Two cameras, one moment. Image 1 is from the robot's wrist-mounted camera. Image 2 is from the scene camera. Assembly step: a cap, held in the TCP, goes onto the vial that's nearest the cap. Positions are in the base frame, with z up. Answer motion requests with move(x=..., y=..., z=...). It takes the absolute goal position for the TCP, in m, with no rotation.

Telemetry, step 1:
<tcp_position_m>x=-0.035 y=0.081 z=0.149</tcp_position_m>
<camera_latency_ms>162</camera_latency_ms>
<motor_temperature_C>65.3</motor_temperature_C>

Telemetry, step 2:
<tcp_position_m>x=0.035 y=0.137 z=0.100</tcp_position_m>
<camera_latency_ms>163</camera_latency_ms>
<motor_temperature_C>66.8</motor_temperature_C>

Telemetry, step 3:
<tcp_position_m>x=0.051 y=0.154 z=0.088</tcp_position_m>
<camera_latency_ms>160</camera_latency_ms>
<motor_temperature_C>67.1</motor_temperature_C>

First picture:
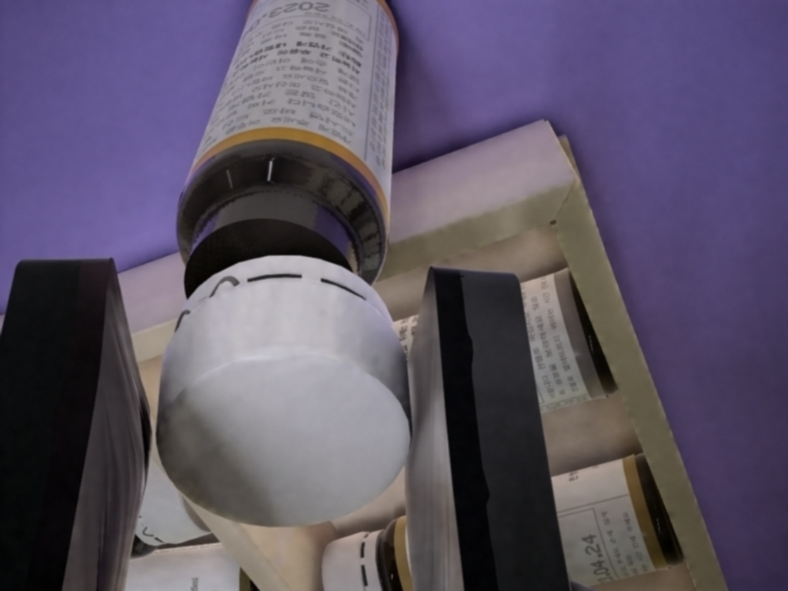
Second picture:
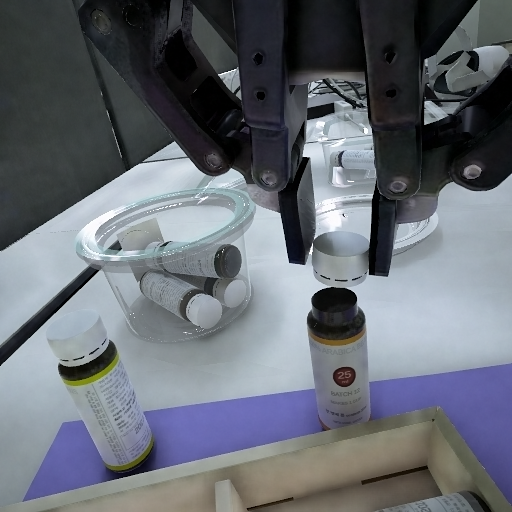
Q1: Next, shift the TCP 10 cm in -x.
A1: move(x=-0.049, y=0.154, z=0.088)
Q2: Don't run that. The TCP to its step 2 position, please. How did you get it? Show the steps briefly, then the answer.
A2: Now at x=0.051 y=0.154 z=0.088
Move by x=-0.016 y=-0.017 z=0.012
x: 0.051 - 0.016 = 0.035
y: 0.154 - 0.017 = 0.137
z: 0.088 + 0.012 = 0.100
=> move(x=0.035, y=0.137, z=0.100)
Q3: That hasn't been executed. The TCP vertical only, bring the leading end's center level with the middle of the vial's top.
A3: move(x=0.051, y=0.154, z=0.077)
